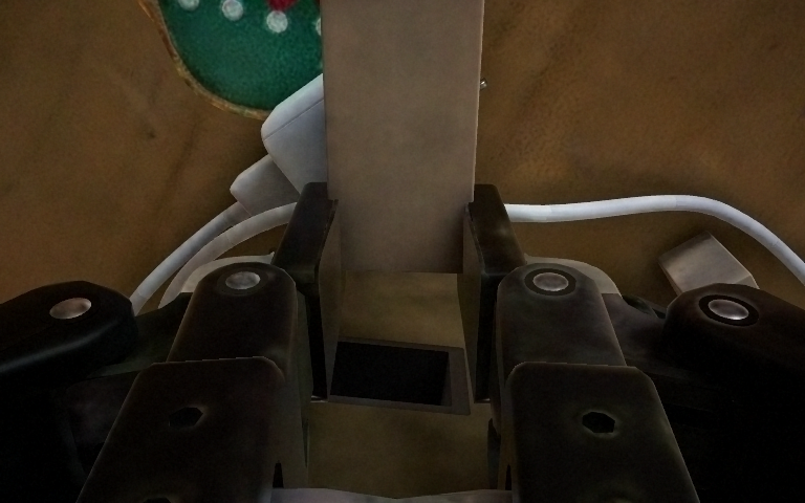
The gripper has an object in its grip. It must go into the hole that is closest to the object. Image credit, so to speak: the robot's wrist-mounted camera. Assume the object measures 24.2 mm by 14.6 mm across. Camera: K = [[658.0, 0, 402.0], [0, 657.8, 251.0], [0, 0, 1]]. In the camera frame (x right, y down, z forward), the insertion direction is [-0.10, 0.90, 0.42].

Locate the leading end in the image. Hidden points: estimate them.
[401, 255]

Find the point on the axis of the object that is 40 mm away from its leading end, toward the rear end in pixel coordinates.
[403, 26]

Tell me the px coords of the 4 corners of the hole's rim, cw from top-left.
[317, 339], [448, 351], [452, 406], [303, 392]

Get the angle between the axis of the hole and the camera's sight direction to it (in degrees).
54 deg

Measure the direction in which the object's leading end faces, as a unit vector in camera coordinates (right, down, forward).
[-0.01, 0.91, 0.42]

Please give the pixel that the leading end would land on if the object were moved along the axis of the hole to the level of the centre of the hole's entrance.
[390, 364]

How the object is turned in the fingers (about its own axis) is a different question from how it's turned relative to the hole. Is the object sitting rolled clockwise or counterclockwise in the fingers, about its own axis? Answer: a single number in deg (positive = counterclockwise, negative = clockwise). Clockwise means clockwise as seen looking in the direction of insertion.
-3

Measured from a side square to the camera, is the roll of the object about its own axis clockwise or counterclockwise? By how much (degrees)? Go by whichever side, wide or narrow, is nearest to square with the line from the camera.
Clockwise, 3 deg

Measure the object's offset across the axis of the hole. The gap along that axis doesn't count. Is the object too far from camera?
Yes

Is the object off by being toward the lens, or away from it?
Away from the lens, 2.6 mm.

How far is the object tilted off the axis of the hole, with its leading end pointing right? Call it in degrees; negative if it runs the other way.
5
